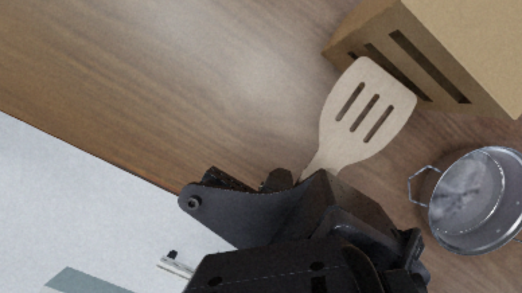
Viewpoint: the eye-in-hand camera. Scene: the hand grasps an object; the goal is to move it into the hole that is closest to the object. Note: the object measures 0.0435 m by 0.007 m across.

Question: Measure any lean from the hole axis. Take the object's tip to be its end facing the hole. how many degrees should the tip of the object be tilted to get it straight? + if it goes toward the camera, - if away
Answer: -7°

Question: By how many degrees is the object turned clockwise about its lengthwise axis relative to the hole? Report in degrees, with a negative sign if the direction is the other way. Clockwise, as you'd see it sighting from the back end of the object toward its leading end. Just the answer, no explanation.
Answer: -13

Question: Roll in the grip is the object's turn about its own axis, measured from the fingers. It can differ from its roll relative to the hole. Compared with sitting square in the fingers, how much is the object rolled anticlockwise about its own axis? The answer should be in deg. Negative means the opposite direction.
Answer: 7

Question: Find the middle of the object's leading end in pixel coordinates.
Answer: [390, 75]

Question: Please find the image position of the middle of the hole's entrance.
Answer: [399, 74]

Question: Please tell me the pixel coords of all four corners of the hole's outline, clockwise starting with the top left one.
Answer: [363, 45], [370, 42], [433, 101], [423, 101]

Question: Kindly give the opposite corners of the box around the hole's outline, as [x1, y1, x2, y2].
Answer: [363, 42, 433, 101]

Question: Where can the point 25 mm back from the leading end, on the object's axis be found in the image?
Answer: [361, 114]

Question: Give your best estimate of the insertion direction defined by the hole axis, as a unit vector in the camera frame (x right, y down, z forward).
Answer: [0.58, -0.80, -0.15]

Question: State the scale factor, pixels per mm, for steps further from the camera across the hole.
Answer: 0.7

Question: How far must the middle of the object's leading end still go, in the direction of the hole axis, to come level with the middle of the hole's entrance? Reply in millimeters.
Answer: 1.1 mm

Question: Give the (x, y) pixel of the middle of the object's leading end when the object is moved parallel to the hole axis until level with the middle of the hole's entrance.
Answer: [391, 73]
